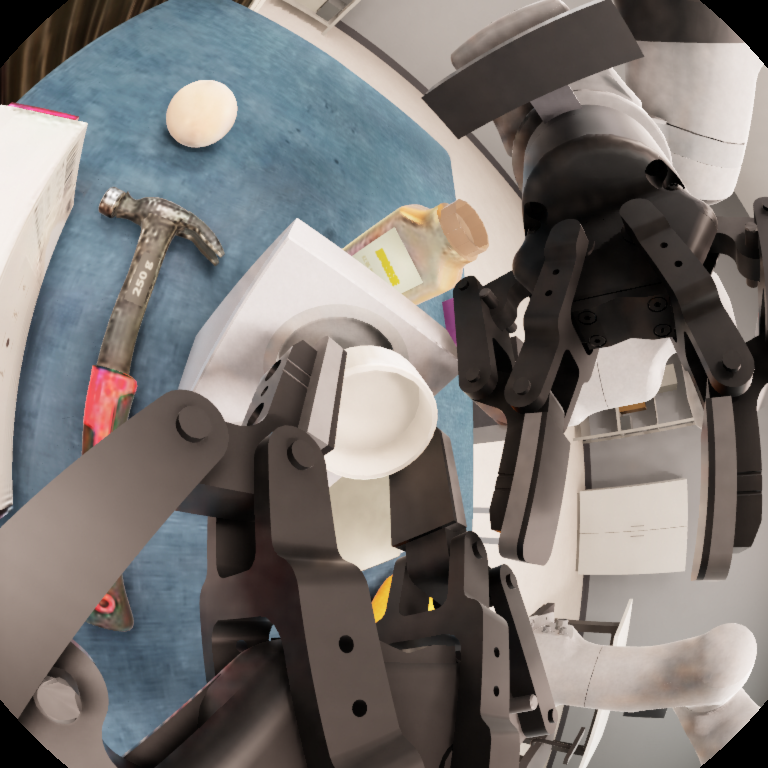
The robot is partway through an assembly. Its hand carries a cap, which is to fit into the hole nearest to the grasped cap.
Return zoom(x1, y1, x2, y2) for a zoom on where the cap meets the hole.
zoom(180, 240, 500, 560)
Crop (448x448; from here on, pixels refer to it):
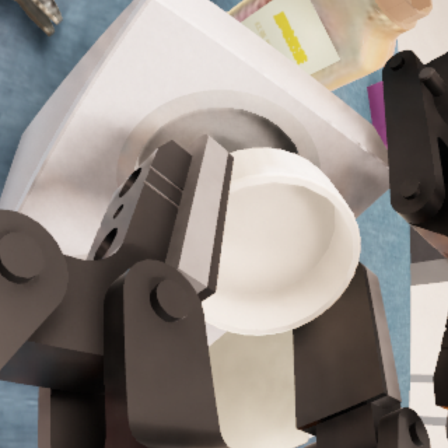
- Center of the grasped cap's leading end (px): (256, 226)
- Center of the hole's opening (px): (219, 184)
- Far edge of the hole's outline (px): (227, 246)
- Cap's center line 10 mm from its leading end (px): (263, 249)
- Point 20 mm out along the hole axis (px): (222, 236)
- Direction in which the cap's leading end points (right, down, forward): [-0.20, -0.45, 0.87]
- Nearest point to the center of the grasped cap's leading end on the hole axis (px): (221, 226)
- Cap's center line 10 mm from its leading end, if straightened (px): (261, 256)
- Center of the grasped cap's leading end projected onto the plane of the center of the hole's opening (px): (250, 184)
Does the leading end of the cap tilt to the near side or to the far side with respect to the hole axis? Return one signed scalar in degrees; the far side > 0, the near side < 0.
+11
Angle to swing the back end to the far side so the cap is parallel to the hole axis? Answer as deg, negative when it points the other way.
+11
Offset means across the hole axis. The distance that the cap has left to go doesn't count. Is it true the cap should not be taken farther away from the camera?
Yes
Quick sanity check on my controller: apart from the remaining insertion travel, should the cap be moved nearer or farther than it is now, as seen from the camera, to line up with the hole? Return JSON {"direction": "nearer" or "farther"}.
{"direction": "nearer"}
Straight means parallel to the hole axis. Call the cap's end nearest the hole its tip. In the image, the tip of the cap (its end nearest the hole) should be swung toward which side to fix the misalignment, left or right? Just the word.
right
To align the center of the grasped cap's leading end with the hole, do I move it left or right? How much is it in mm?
8.2 mm left
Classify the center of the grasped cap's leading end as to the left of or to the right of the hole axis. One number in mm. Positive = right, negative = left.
+8.2
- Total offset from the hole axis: 8.3 mm
